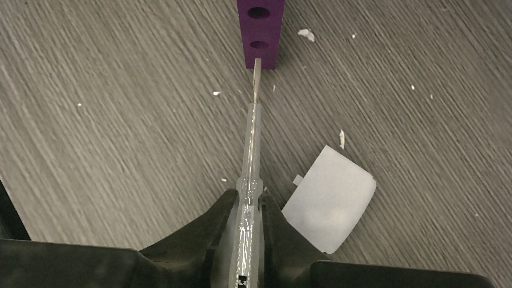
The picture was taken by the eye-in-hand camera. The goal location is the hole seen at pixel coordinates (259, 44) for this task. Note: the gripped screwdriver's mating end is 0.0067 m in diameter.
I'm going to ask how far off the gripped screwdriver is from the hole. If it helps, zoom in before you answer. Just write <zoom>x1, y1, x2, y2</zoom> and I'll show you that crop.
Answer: <zoom>210, 20, 310, 120</zoom>
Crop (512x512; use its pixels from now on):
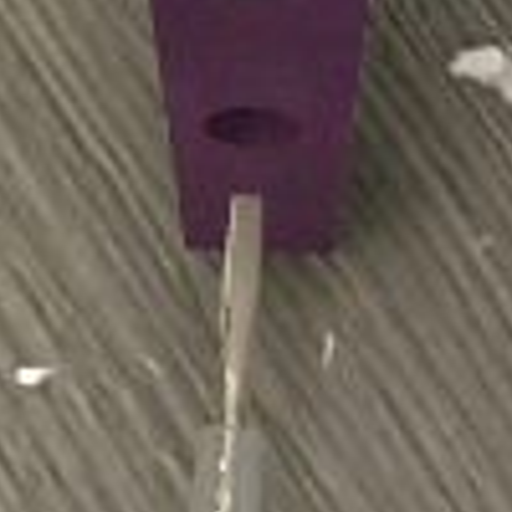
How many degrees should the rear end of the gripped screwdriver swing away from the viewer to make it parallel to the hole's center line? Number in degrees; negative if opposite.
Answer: -1.1
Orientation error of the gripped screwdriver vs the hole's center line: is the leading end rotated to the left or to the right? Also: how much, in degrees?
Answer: right, 1.4°
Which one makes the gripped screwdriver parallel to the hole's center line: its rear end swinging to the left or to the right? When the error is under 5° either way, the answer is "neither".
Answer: neither
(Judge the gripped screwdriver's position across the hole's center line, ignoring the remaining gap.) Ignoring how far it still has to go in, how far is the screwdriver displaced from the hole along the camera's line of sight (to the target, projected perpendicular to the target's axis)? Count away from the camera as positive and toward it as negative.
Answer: +9.8 mm
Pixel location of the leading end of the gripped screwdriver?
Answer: [248, 197]
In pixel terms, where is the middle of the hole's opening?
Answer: [251, 127]
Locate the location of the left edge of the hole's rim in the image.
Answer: [204, 125]
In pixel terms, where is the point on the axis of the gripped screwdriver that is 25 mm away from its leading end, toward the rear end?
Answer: [230, 451]
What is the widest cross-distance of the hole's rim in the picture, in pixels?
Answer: 95 px
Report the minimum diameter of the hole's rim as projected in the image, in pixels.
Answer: 40 px
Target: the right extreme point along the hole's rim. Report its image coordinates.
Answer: [299, 130]
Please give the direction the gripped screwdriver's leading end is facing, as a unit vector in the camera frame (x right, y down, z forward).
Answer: [0.07, -1.00, 0.07]
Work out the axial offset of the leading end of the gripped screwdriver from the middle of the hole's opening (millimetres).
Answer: 2.7 mm
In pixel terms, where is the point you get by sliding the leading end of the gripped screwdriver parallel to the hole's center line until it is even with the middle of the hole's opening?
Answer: [249, 170]
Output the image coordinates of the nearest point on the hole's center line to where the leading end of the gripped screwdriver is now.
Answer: [250, 156]
